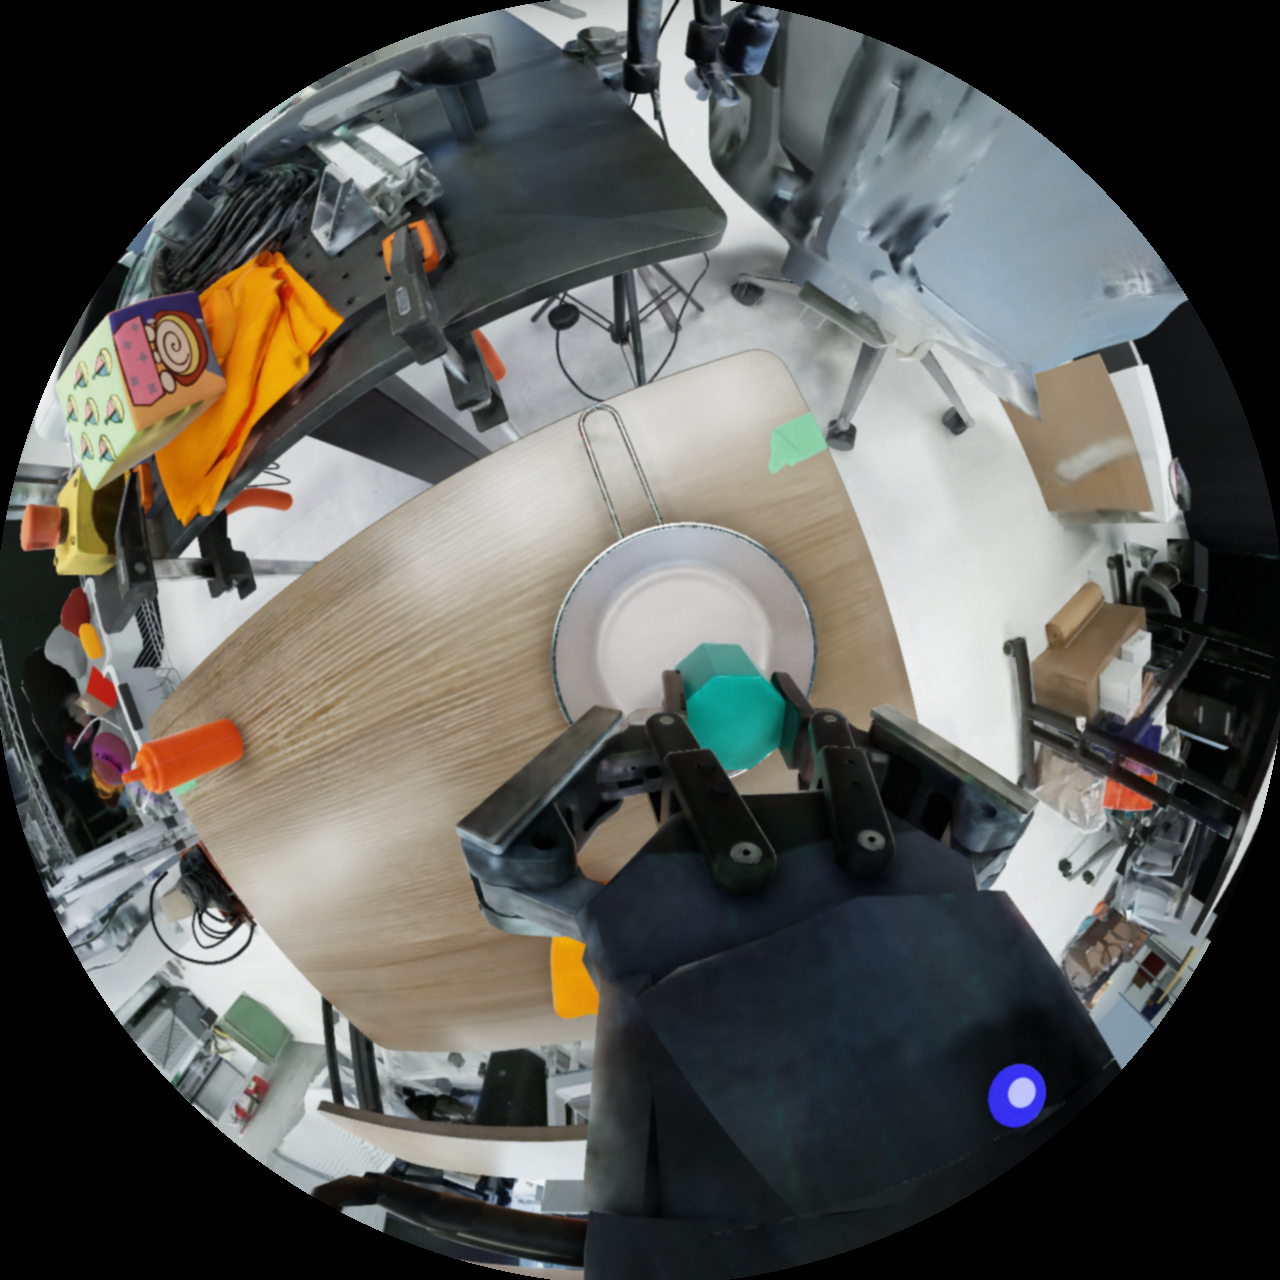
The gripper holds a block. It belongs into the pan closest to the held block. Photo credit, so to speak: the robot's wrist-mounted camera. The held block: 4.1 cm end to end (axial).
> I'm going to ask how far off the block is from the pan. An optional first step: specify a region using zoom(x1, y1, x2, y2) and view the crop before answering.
zoom(430, 330, 1010, 910)
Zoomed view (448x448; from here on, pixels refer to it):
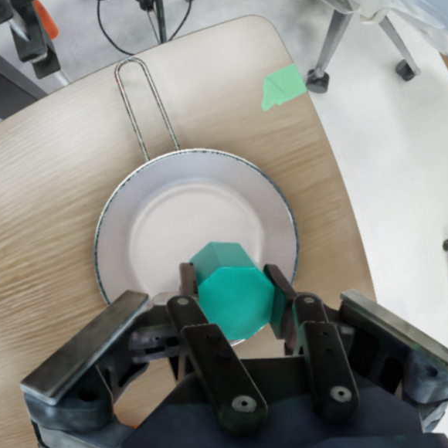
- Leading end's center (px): (221, 273)
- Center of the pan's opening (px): (200, 257)
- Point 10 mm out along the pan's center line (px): (203, 260)
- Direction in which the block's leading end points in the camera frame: [0.02, -0.26, 0.97]
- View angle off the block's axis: 22.5°
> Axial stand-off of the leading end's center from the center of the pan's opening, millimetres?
Unclear when looking along the axis: roughly 9 to 32 mm. A side view would settle it.
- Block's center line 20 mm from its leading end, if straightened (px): (229, 282)
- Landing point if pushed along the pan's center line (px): (212, 262)
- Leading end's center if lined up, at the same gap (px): (208, 267)
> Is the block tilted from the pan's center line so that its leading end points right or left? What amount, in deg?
2.7° right
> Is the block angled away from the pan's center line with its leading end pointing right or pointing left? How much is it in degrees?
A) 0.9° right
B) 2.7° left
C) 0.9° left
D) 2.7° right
D
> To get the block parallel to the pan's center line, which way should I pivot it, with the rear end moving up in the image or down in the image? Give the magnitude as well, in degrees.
6.6° up
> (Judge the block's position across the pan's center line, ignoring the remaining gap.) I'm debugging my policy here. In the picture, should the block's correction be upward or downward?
Upward
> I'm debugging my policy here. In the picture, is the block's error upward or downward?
Downward
